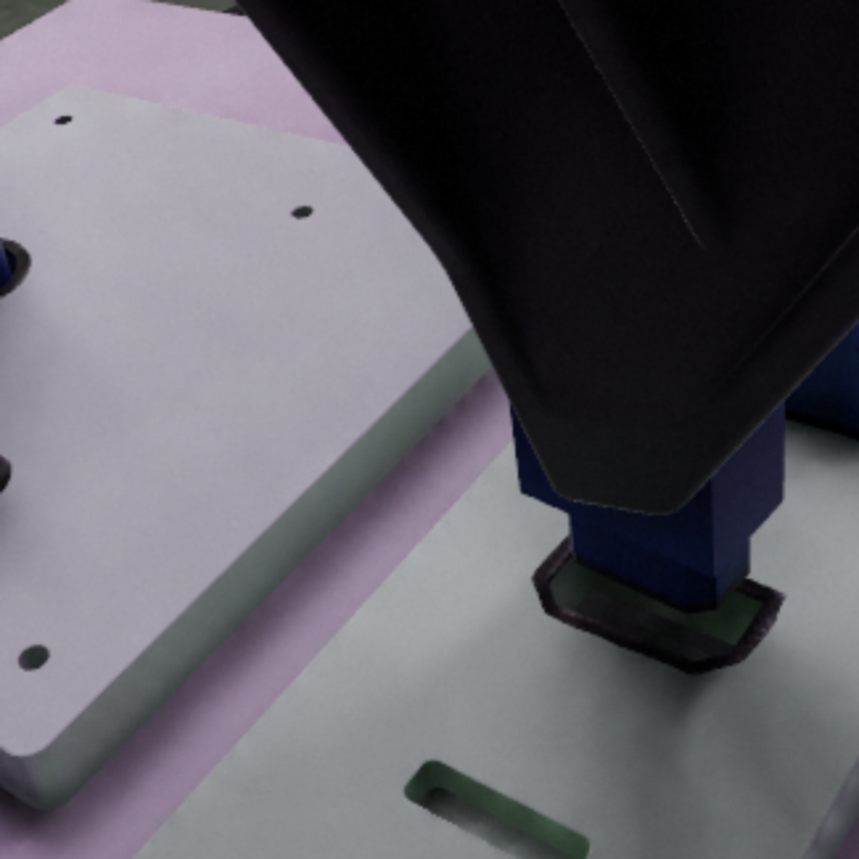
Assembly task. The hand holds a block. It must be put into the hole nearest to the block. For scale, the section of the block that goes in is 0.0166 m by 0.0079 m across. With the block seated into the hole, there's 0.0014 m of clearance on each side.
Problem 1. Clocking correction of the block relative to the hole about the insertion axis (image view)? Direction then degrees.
CCW 6 deg
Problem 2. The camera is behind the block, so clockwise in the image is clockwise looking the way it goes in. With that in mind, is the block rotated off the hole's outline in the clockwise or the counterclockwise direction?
It's rotated off in the clockwise direction.
